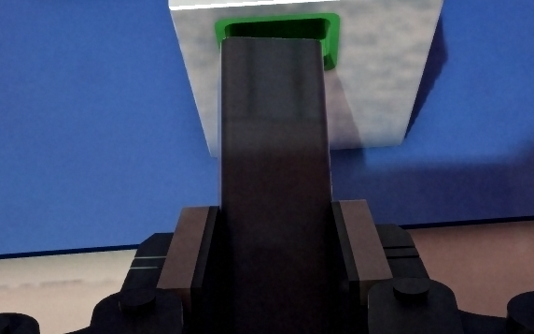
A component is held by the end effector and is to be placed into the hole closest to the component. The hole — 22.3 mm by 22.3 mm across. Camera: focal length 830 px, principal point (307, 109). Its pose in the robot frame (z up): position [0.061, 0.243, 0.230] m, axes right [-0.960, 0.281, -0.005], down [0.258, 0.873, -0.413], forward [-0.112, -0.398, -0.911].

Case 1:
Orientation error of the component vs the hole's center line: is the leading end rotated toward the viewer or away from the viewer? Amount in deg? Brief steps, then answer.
If it were straight, the component would be seen about 62° from end-on
It's seen about 59° from end-on
Its tail end leans 62 - 59 = 3° toward the viewer, so its leading end points away from the viewer
=> 3 degrees away

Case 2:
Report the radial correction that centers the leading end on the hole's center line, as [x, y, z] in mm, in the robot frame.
[-2.5, 0.5, 0.2]

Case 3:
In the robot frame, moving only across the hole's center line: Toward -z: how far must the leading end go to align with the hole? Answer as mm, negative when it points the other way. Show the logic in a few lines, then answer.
Move to the right ≈ 2.5 mm, along [-0.98, 0.21, -0.01]
Move away from the viewer ≈ -0.3 mm, along [0.01, 0.00, -1.00]
z: 2.5 × -0.01 + -0.3 × -1.0 = 0.3 mm
=> -0.3

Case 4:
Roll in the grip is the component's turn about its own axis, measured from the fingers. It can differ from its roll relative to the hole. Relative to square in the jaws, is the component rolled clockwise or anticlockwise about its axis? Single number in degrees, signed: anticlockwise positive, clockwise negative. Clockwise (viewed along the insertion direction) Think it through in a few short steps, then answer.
Across its leading end, its midline runs from (219, 62) to (316, 64)
Square in the fingers, that would run from (219, 65) to (317, 61)
So it's rolled about 7° clockwise
=> -7

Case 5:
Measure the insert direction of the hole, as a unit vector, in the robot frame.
[-0.21, -0.98, 0.00]

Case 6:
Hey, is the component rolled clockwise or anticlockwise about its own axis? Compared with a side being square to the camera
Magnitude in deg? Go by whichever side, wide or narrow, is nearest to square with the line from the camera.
6 degrees clockwise

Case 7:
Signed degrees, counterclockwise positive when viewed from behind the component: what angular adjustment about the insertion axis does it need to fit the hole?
+8

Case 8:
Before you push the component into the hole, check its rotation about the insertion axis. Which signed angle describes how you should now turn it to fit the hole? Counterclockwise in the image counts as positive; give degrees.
+8°

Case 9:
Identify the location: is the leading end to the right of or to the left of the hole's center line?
left

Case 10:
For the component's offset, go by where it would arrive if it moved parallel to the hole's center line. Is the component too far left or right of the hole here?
left

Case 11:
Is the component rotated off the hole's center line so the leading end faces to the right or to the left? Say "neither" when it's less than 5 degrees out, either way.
neither

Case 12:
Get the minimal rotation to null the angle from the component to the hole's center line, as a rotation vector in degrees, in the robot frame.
[-3, 1, 1]

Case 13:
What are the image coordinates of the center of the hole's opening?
(278, 46)

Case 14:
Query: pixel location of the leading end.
(268, 63)

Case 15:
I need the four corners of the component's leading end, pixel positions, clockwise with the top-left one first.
(221, 35), (323, 38), (310, 88), (217, 86)

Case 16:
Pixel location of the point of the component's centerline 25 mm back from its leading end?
(271, 169)

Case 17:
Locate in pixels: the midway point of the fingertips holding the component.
(277, 266)

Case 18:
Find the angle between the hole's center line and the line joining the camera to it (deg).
61

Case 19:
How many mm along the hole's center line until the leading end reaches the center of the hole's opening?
3.9 mm

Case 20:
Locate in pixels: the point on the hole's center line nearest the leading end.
(279, 62)

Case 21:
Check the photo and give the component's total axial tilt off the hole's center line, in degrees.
3
